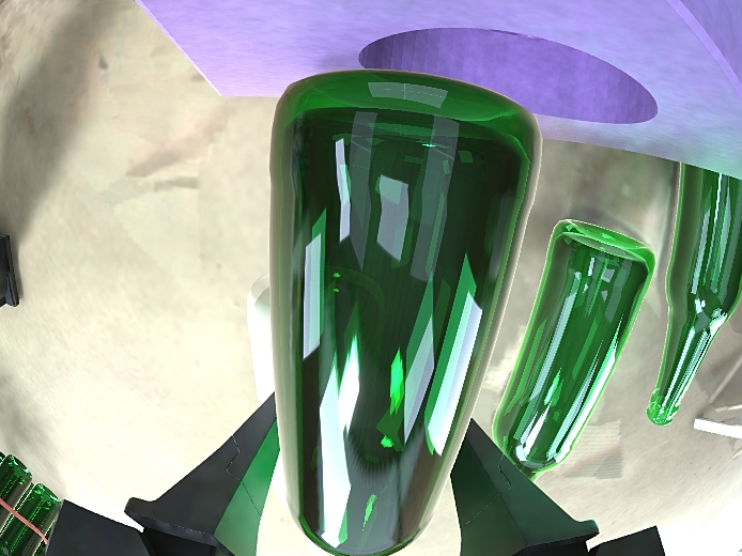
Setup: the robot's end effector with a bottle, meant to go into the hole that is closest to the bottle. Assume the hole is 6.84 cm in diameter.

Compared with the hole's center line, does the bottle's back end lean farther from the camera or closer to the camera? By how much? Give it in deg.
Farther, 0.2°
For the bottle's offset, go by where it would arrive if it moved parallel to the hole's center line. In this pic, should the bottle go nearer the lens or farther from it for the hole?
Nearer
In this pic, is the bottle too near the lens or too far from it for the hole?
Too far
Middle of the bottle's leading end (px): (412, 94)
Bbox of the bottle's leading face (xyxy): [290, 64, 533, 118]
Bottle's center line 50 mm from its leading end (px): (389, 280)
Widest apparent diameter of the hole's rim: 303 px
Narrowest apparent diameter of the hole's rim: 76 px
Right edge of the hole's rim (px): (637, 123)
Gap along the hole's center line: 5.3 mm
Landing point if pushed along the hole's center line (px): (415, 75)
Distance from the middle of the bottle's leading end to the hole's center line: 22.9 mm
